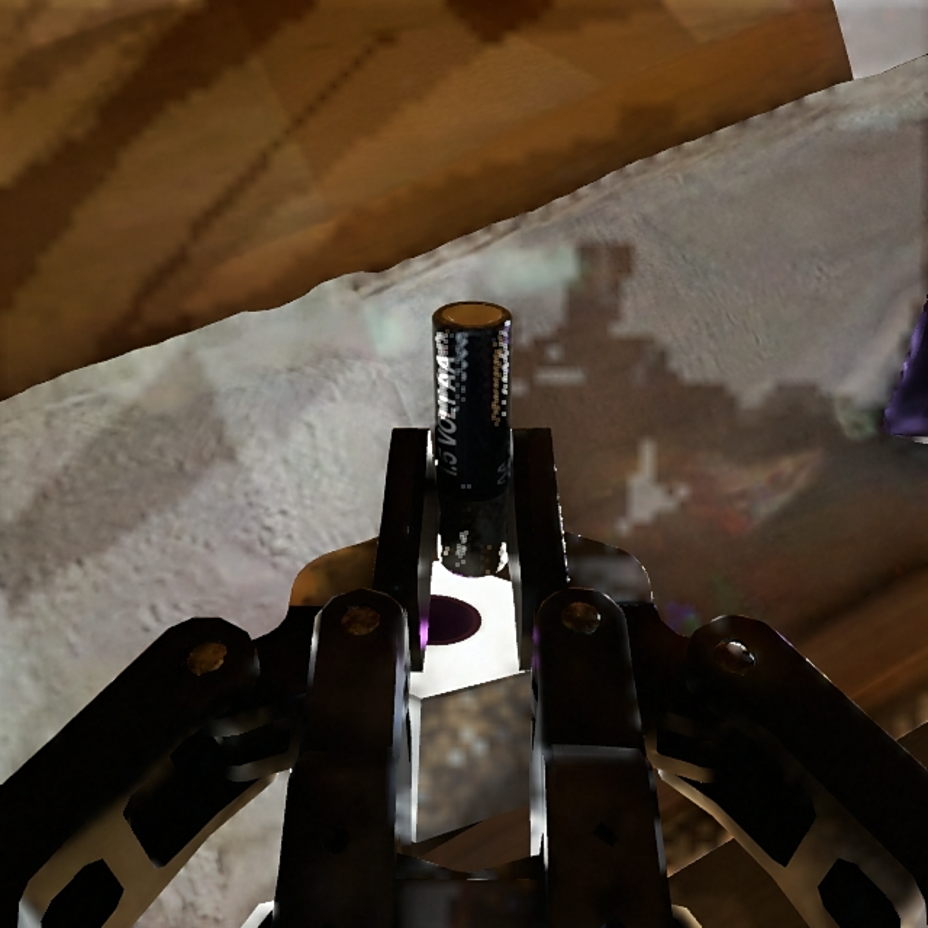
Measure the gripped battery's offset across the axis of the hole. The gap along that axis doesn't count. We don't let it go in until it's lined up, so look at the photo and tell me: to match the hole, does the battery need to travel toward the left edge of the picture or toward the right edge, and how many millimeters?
Toward the left edge, 6.8 mm

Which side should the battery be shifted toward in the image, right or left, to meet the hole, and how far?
Left, 6.8 mm

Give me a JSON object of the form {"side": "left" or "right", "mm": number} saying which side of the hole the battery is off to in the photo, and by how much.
{"side": "right", "mm": 6.8}

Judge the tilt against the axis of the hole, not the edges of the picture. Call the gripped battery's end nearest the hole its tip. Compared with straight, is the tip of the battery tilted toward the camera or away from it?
The tip is tilted 11° away from the camera.

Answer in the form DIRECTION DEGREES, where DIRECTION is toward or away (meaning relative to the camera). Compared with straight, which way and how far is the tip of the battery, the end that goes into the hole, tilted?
away 11

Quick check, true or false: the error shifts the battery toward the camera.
False
